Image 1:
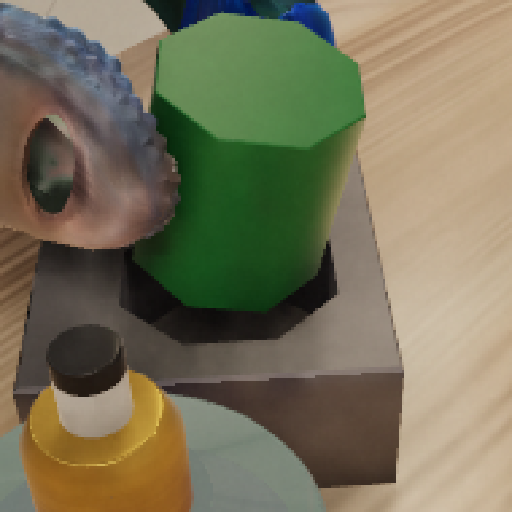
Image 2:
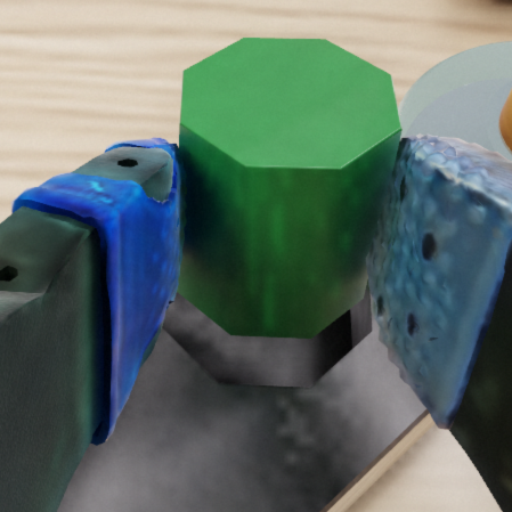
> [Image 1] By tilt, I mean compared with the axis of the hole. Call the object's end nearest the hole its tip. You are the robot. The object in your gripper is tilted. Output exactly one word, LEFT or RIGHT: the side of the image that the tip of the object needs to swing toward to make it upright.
RIGHT
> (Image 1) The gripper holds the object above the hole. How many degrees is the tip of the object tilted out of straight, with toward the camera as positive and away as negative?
-11°
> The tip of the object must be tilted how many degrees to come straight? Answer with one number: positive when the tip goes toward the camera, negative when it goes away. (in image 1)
+11°
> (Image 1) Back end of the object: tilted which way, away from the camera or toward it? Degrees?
Toward the camera, 11°
